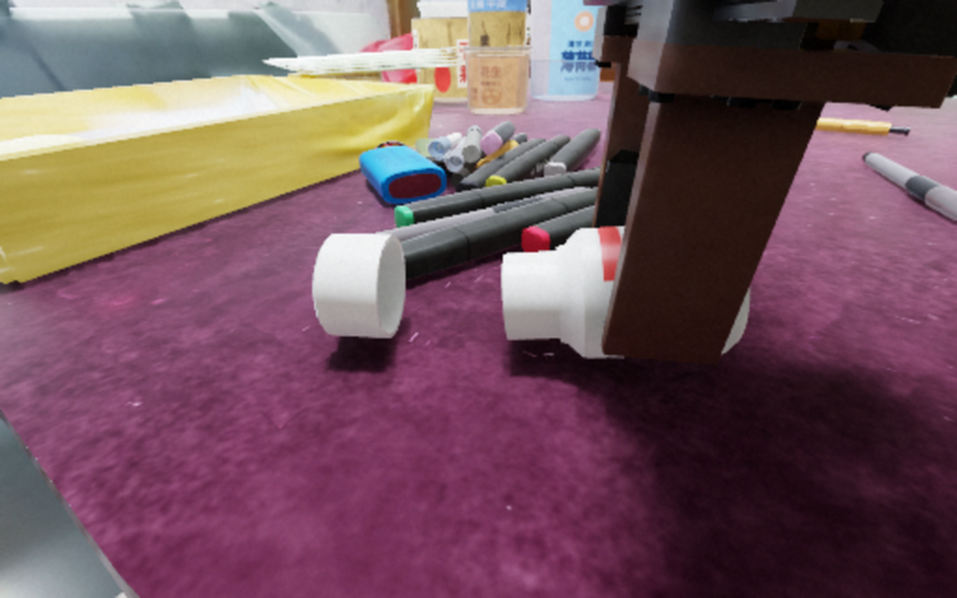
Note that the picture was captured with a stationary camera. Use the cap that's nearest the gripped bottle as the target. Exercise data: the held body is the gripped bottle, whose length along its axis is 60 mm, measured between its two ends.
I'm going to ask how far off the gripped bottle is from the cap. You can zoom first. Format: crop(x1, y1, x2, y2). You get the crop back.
crop(310, 100, 650, 440)
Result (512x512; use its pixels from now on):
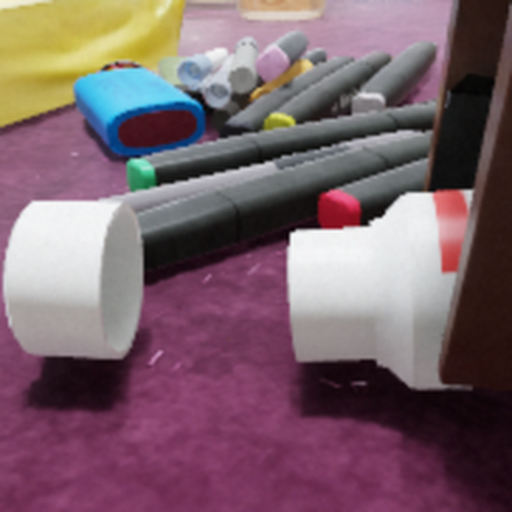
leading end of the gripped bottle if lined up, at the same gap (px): [296, 288]
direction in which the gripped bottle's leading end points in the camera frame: [-0.99, 0.04, 0.15]

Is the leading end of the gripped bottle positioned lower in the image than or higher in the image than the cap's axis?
lower

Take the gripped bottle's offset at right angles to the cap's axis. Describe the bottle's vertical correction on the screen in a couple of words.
Move it up

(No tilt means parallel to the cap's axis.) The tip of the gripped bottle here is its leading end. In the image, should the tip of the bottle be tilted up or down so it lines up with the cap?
up

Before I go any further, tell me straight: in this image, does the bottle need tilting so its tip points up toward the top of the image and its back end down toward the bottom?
Yes

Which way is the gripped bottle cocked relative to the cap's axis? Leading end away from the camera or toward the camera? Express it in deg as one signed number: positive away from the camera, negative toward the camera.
3
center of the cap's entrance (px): [123, 281]
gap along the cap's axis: 34 mm
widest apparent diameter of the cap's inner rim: 141 px
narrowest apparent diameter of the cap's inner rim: 40 px
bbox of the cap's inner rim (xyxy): [101, 210, 141, 351]
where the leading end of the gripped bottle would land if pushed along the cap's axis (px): [124, 289]
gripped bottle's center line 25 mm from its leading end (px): [428, 290]
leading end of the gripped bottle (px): [295, 296]
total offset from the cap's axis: 2 mm
